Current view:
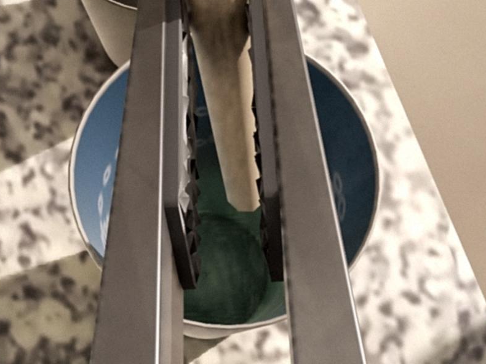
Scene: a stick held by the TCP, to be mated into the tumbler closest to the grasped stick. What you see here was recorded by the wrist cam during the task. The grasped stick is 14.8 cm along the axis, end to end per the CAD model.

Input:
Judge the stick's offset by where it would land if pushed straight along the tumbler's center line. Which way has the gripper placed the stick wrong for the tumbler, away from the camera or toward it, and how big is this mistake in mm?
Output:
Toward the camera, 6.4 mm.

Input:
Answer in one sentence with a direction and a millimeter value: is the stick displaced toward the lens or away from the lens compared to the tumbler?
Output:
It is displaced 6.4 mm toward the lens.

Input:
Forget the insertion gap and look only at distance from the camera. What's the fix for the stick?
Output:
Move it away from the camera.

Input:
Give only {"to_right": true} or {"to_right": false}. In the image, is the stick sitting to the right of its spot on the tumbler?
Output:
{"to_right": true}

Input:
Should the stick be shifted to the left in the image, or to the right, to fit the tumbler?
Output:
It should be shifted to the left.

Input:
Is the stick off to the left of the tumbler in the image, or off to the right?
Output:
It's off to the right.

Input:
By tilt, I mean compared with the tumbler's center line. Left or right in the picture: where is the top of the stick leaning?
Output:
Left

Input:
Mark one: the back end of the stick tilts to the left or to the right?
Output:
left

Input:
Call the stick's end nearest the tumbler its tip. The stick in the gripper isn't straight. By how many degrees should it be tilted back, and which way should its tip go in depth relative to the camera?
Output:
2°, tip toward the camera

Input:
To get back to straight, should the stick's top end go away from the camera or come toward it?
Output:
Away

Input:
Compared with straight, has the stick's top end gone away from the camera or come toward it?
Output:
Toward
